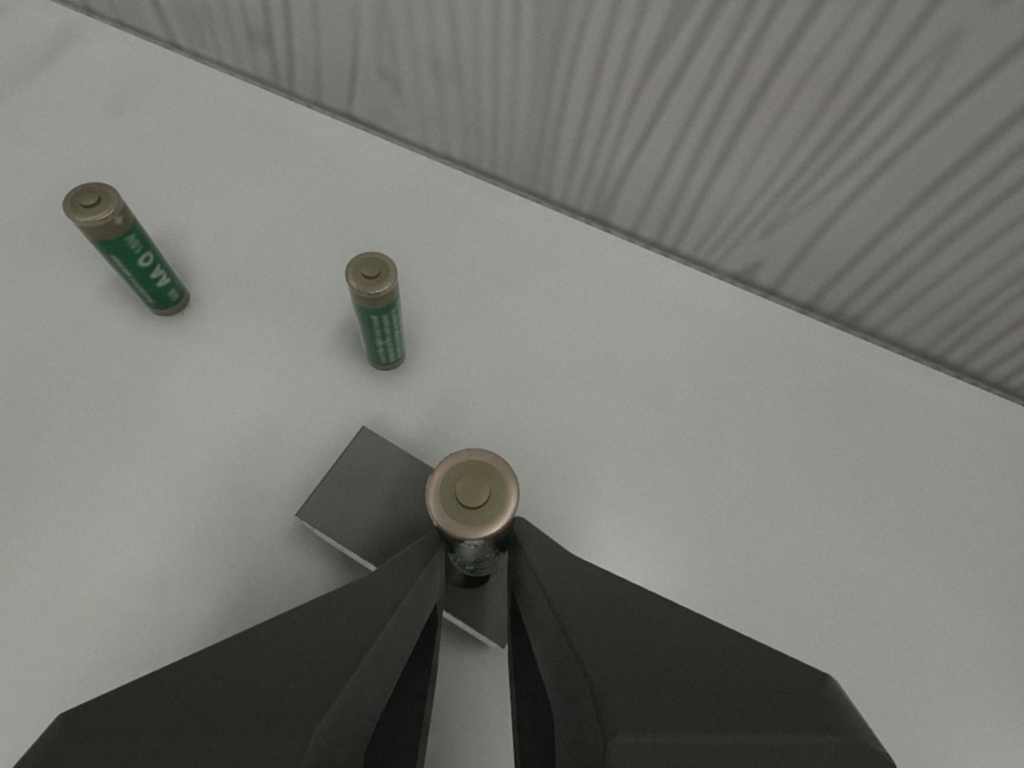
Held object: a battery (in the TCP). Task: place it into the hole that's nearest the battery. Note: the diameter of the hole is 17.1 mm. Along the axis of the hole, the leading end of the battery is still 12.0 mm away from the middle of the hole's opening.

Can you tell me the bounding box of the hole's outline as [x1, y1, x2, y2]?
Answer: [433, 517, 502, 588]
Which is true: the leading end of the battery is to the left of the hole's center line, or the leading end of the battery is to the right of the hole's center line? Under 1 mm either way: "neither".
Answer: right
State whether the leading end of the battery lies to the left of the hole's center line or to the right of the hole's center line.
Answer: right
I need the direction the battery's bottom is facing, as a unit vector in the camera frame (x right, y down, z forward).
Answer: [-0.04, 0.42, 0.91]
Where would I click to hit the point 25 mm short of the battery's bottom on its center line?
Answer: (476, 523)
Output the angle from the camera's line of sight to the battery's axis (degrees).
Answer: 9
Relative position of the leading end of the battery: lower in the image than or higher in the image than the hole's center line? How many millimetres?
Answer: 0.2 mm higher
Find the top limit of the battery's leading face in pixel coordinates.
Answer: (479, 513)
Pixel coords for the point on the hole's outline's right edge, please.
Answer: (502, 552)
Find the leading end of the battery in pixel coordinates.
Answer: (478, 544)
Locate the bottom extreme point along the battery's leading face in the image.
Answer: (477, 576)
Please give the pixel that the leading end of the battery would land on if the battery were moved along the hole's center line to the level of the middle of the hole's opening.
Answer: (475, 551)
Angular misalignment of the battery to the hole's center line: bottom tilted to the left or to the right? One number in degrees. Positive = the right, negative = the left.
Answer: 5
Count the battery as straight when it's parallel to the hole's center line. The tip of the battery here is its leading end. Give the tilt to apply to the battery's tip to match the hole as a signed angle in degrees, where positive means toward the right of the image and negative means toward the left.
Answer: -5°
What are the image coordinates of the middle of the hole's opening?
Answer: (467, 552)
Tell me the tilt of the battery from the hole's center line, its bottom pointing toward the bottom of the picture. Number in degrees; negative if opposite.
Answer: 0
